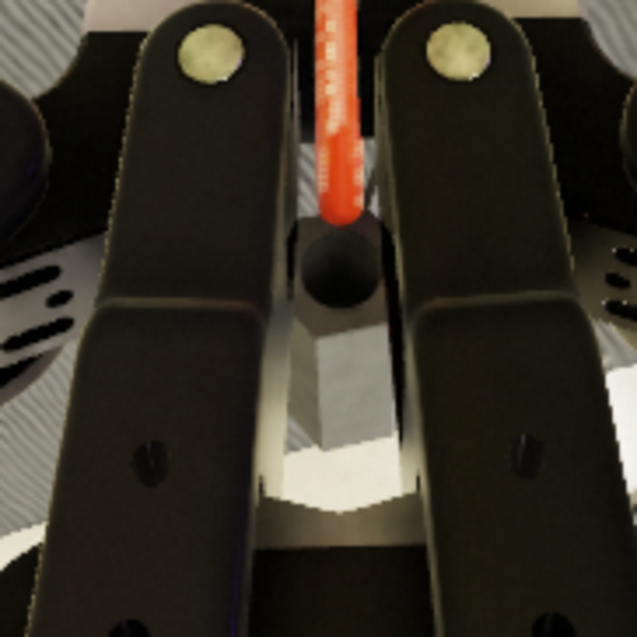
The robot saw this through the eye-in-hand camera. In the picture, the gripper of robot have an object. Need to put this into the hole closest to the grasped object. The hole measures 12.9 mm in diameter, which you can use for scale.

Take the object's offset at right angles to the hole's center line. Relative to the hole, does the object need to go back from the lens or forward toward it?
Forward toward the lens, 9 mm.

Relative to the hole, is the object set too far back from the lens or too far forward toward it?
Too far back from the lens, 9 mm.

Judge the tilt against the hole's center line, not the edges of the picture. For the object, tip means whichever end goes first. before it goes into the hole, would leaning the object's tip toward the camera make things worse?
no

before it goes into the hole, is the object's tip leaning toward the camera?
no
